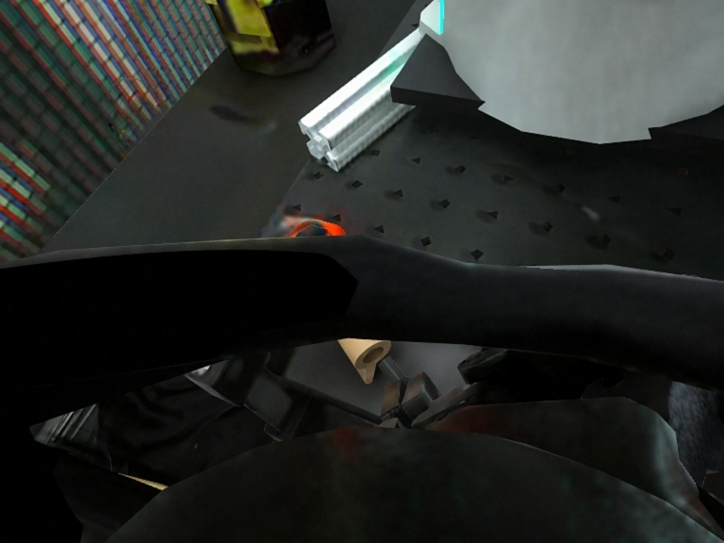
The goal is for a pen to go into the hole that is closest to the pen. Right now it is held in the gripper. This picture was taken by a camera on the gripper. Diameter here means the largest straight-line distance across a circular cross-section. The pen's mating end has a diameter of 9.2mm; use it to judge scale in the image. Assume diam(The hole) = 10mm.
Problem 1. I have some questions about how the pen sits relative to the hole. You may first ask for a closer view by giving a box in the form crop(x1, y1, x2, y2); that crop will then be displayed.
crop(320, 310, 420, 410)
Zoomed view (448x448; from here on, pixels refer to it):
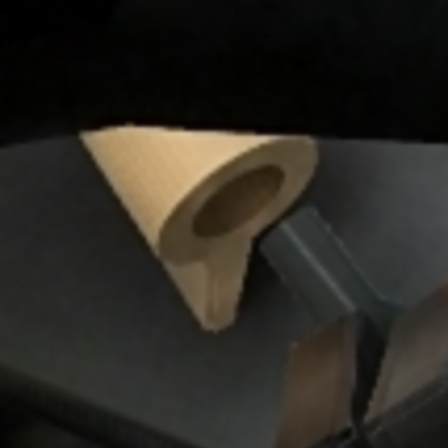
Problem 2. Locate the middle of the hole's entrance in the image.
(238, 202)
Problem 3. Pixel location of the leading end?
(285, 225)
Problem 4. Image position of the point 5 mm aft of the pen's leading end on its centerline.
(319, 271)
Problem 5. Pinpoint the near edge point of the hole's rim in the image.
(225, 183)
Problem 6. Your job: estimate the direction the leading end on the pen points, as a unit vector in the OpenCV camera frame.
[-0.59, -0.74, 0.33]
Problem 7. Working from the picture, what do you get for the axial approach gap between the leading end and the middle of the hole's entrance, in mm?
5.9 mm
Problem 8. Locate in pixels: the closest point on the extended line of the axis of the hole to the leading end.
(272, 252)
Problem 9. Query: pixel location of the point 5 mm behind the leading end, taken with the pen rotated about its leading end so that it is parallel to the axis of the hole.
(315, 270)
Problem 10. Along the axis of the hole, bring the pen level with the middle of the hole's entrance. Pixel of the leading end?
(250, 175)
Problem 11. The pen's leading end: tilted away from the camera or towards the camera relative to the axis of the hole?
towards
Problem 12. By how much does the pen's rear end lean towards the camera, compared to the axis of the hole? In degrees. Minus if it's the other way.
-13
